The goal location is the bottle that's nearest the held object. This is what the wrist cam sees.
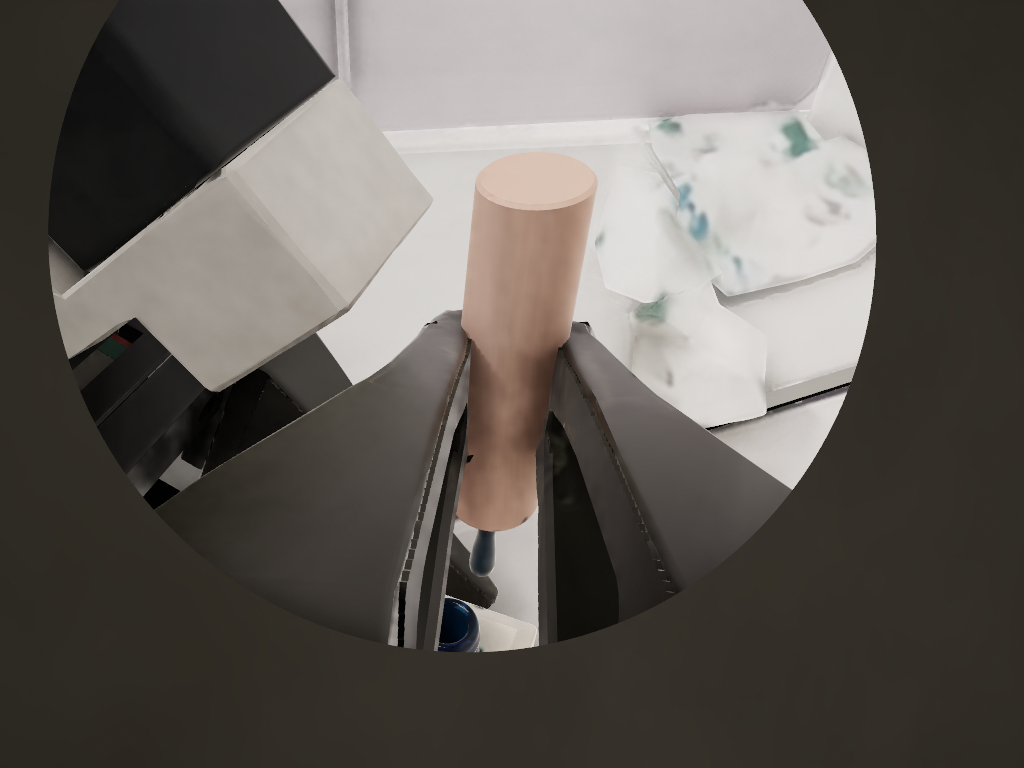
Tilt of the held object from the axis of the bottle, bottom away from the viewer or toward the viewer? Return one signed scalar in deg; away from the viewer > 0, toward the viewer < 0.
6

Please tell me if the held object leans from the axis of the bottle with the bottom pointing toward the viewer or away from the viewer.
Away

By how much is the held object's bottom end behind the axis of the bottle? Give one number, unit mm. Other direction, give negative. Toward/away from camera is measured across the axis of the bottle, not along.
9.4

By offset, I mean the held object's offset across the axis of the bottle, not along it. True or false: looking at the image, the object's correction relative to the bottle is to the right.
False
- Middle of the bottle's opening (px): [447, 622]
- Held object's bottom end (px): [481, 569]
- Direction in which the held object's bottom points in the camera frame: [-0.10, 0.67, 0.74]
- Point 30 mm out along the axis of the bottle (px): [458, 516]
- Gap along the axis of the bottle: 3.9 mm
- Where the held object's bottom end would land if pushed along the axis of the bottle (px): [479, 581]
